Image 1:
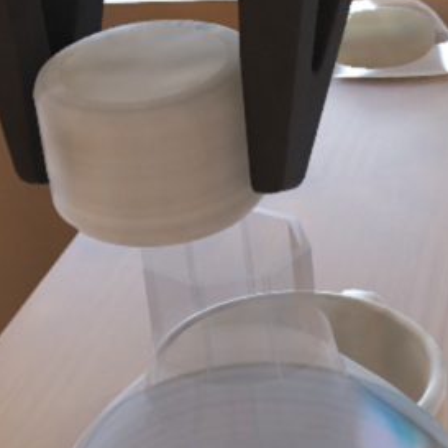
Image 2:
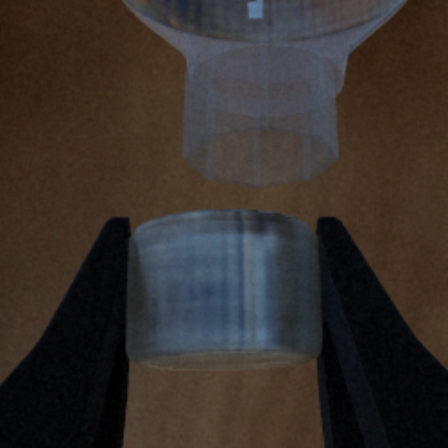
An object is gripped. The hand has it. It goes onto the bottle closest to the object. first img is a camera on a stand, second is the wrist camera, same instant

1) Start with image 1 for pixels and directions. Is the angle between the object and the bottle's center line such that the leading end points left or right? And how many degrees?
1° right

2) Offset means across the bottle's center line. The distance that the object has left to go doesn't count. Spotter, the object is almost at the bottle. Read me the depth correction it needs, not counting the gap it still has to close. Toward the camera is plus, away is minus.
-2.4 mm

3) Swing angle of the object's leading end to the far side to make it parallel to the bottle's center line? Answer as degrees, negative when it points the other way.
-7

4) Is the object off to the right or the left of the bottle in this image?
The left

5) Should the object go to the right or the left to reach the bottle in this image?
The right

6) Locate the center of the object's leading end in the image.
x=163, y=191

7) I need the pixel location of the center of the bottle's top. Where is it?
x=221, y=242

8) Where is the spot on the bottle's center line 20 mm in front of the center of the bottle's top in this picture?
x=204, y=106

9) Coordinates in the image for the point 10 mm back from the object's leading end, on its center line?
x=153, y=126

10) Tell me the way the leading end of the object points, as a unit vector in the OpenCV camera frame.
[0.19, 0.88, 0.43]

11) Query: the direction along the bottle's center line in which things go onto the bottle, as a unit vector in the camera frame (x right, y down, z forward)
[0.17, 0.93, 0.32]

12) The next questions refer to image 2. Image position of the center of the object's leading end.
x=222, y=228

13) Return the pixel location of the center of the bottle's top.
x=260, y=158

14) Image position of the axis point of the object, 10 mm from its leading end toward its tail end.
x=223, y=295

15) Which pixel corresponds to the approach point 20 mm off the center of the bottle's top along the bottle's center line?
x=261, y=287

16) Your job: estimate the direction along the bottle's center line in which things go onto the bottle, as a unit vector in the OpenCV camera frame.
[0.00, -0.84, 0.54]

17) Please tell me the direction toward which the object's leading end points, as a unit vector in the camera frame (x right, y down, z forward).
[-0.02, -0.90, 0.44]

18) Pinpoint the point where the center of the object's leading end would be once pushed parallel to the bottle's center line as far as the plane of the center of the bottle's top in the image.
x=223, y=169

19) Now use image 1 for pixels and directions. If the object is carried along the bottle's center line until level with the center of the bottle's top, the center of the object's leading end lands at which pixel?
x=172, y=256

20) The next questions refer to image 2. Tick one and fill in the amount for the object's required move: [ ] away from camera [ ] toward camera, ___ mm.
Toward camera, 4.4 mm
